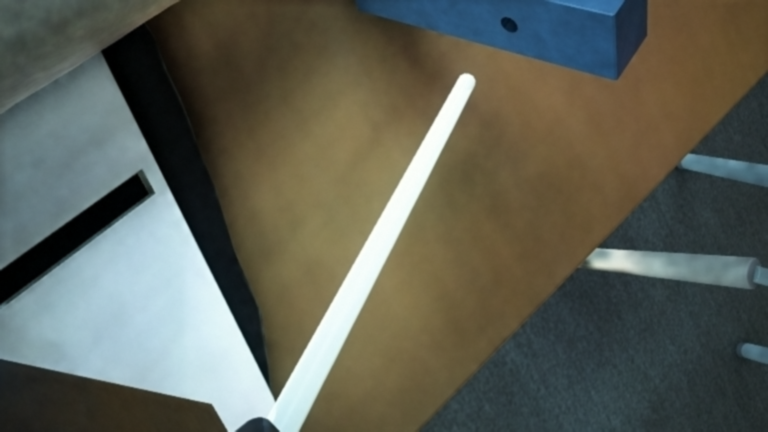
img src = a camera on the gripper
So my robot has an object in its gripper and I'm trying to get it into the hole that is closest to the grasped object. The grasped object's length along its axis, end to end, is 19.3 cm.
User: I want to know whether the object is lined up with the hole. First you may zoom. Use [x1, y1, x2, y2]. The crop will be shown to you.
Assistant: [360, 0, 570, 210]
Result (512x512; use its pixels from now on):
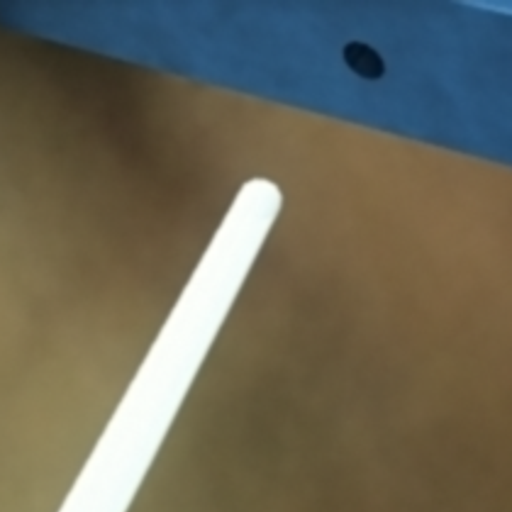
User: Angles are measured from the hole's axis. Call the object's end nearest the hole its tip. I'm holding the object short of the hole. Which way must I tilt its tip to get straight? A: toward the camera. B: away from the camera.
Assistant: A
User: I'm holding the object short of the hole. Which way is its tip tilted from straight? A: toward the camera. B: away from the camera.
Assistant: B
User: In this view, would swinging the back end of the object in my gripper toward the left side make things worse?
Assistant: No
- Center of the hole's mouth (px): (363, 60)
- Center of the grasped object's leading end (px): (260, 199)
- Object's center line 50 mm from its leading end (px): (172, 362)
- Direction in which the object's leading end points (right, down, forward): [0.28, -0.51, 0.81]
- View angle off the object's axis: 24 deg
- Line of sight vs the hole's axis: 52 deg
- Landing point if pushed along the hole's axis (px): (364, 63)
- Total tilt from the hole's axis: 33 deg
